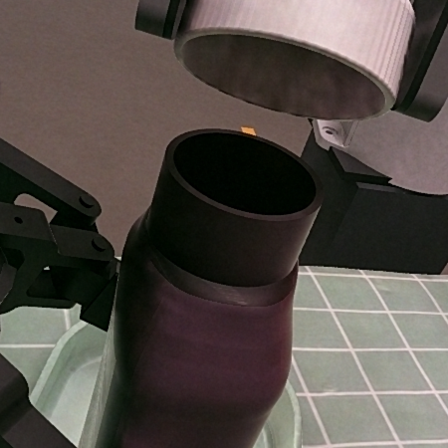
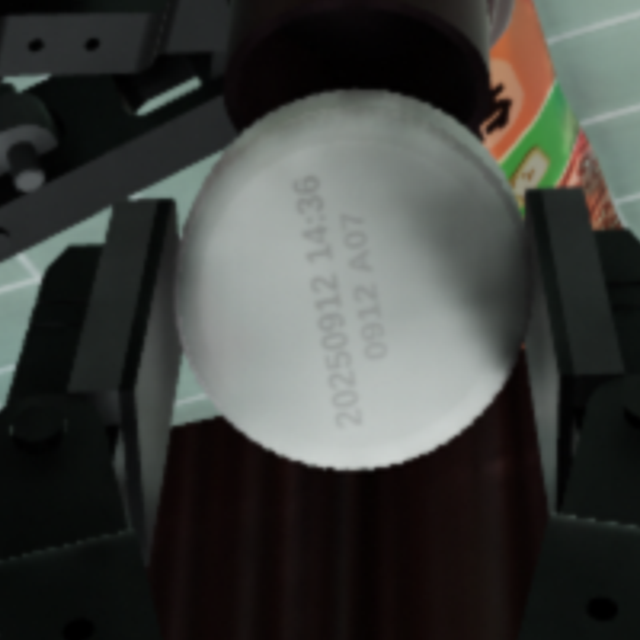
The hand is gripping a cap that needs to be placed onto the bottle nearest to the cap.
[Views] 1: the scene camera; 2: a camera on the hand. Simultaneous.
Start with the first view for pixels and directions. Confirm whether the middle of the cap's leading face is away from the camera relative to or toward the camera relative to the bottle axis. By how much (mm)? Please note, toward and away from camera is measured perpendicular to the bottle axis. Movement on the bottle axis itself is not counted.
toward, 5 mm
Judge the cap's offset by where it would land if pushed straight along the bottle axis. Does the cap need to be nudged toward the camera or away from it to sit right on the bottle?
Away from it
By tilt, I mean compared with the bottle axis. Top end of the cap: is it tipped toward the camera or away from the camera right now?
away
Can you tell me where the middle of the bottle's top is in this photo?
(245, 170)
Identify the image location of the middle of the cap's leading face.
(280, 81)
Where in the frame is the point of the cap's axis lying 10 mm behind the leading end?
(295, 29)
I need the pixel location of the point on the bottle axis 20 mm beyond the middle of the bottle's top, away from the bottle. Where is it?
(276, 82)
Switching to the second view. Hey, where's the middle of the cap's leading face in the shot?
(356, 259)
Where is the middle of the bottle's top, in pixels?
(357, 95)
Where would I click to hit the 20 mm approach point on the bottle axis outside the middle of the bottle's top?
(354, 216)
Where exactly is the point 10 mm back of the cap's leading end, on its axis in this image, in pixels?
(354, 279)
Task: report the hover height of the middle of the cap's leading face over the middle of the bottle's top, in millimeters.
22 mm
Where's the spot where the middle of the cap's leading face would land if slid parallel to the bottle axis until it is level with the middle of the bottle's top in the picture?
(359, 122)
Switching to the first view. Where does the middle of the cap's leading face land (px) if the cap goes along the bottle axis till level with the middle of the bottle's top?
(244, 182)
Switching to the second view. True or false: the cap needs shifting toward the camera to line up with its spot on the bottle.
True
